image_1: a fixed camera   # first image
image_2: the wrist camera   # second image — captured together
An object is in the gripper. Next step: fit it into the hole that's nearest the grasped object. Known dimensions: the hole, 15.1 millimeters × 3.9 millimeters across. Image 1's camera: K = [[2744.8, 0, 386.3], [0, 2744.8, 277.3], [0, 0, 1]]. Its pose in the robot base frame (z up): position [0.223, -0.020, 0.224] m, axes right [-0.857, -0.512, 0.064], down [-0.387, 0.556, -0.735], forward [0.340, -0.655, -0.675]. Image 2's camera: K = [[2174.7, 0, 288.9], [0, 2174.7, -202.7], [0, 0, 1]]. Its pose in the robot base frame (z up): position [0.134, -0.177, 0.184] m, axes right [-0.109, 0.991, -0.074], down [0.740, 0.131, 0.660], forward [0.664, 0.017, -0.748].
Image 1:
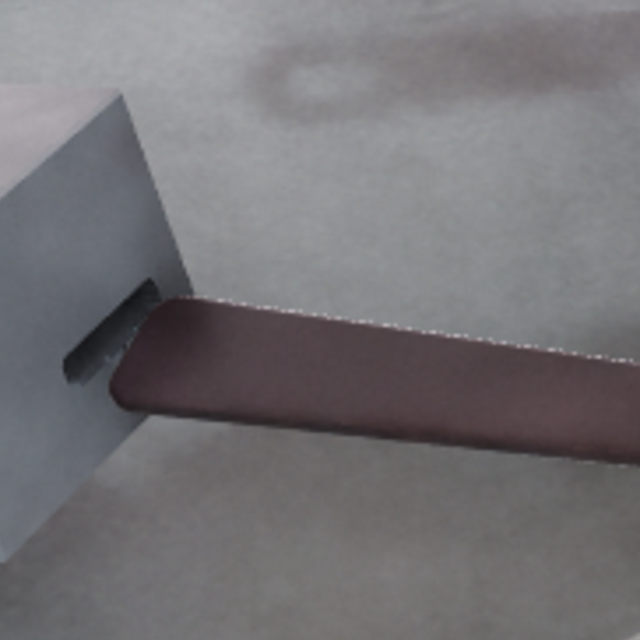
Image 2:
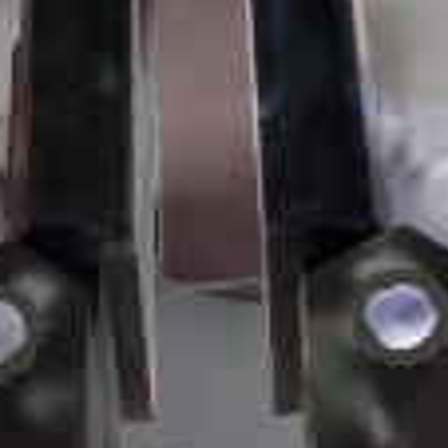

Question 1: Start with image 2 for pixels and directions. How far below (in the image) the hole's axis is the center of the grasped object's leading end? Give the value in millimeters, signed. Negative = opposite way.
0.1
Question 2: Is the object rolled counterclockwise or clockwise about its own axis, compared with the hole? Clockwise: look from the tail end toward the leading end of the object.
Counterclockwise
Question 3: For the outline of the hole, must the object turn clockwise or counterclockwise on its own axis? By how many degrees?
Clockwise, 12°
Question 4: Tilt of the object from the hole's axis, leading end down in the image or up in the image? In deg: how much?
Down, 6°
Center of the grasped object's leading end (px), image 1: (131,350)
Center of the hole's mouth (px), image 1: (113,334)
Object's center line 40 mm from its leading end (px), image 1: (514,398)
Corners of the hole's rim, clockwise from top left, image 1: (59,362), (152,273), (164,307), (73,396)
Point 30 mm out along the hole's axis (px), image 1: (368,362)
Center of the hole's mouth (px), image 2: (207,278)
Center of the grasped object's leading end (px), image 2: (226,271)
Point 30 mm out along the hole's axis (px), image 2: (219,208)
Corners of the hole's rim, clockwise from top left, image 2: (142,251), (278,270), (273,306), (136,286)
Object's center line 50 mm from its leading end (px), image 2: (207,87)
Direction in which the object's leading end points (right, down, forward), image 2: [0.01, 0.51, 0.86]
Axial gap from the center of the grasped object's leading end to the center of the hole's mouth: 3.7 mm
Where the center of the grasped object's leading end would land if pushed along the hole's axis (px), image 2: (225,279)
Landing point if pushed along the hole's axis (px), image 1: (102,346)
